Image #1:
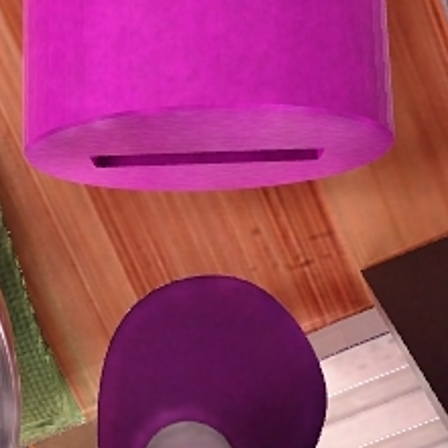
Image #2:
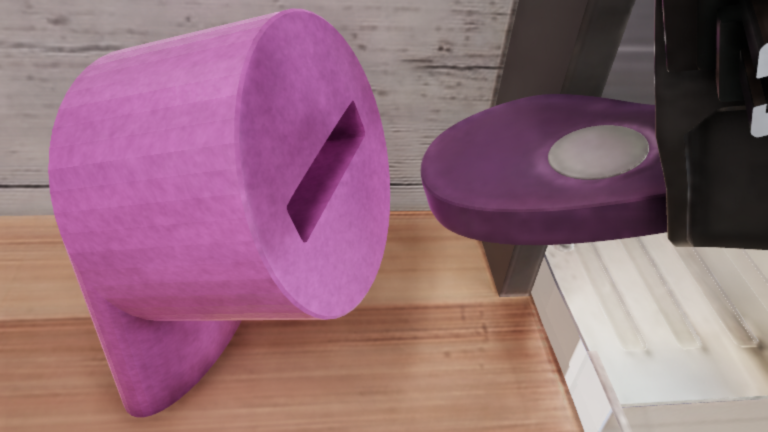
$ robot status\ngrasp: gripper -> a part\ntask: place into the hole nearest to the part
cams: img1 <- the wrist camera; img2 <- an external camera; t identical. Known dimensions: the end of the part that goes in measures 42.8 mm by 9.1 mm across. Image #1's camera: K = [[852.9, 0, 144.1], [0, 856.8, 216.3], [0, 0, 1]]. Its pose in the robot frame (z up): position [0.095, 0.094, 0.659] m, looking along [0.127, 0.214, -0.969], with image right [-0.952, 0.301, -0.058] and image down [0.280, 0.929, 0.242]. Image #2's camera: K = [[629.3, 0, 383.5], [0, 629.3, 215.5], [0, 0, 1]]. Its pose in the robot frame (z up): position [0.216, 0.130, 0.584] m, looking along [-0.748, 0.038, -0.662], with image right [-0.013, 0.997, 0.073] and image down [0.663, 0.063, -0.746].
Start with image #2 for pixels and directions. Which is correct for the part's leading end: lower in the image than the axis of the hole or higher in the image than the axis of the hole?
Lower
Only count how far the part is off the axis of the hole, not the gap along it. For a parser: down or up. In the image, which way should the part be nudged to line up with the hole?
up
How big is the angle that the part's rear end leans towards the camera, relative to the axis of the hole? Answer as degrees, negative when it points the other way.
1
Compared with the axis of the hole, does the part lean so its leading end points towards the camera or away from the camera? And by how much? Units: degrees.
Away, 1°
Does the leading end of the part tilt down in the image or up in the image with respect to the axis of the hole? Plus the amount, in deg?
Up, 1°
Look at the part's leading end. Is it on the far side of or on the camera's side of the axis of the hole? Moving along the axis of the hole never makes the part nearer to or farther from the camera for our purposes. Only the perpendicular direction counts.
Far side
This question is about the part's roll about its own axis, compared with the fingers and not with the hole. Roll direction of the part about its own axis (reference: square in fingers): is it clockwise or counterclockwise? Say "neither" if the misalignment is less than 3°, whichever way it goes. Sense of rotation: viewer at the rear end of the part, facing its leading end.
neither
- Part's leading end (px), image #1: [210, 275]
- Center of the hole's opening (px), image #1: [206, 158]
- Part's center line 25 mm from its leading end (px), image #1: [211, 407]
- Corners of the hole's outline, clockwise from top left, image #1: [88, 156], [326, 147], [318, 160], [95, 167]
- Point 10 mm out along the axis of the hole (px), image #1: [207, 209]
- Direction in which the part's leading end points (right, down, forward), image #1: [0.01, -0.99, 0.14]
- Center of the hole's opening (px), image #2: [330, 165]
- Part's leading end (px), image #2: [427, 170]
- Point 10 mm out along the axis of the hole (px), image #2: [370, 160]
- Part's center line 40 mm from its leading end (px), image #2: [621, 154]
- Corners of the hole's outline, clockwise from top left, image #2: [352, 98], [366, 133], [304, 245], [284, 206]
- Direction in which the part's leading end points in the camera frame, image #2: [-0.91, 0.05, 0.42]
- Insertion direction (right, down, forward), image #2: [-0.91, 0.07, 0.40]
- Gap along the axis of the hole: 22.2 mm
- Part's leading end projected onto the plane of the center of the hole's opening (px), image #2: [337, 180]
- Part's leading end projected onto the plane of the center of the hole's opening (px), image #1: [207, 163]
